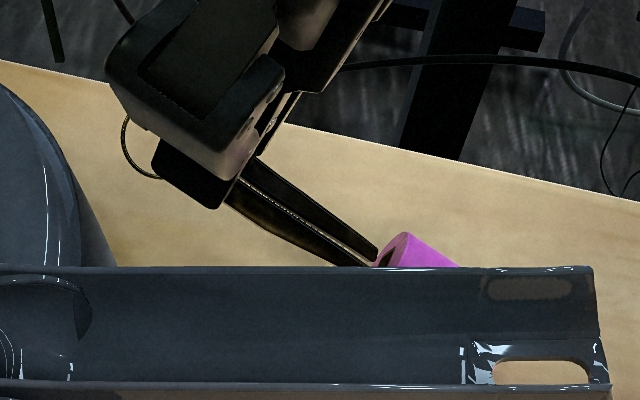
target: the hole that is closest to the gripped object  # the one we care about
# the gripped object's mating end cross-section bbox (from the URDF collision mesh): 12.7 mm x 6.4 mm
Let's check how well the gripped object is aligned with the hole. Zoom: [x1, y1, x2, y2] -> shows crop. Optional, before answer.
[190, 140, 420, 370]
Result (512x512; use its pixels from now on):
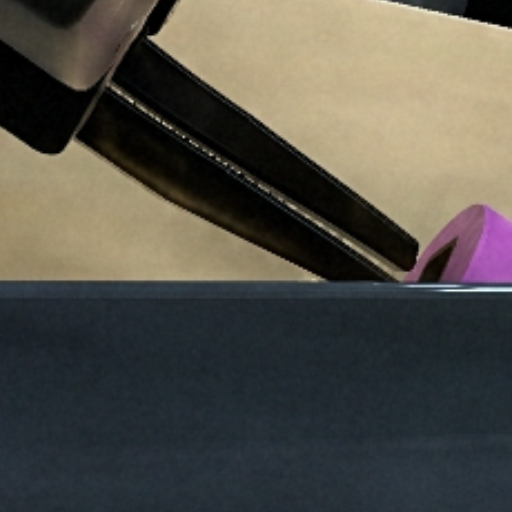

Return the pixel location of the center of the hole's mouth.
(420, 296)

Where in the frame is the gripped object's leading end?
(404, 284)

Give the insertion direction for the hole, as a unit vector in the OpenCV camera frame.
[0.83, 0.54, 0.15]

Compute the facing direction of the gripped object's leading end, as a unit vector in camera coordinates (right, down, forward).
[0.82, 0.55, 0.16]

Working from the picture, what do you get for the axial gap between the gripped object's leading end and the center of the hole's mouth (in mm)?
2

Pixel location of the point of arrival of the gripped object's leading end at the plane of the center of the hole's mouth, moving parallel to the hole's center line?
(418, 292)

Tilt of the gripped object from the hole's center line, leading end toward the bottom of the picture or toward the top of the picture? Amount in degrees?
1° down

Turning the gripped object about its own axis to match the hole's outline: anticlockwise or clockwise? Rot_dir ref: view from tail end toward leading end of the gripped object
anticlockwise

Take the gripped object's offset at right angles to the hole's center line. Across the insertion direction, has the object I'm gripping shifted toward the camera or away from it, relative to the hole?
It has shifted away from the camera.

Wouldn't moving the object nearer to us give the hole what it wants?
Yes

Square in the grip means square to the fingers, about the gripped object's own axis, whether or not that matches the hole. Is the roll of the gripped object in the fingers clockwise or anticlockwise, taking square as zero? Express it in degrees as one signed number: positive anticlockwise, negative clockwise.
-27
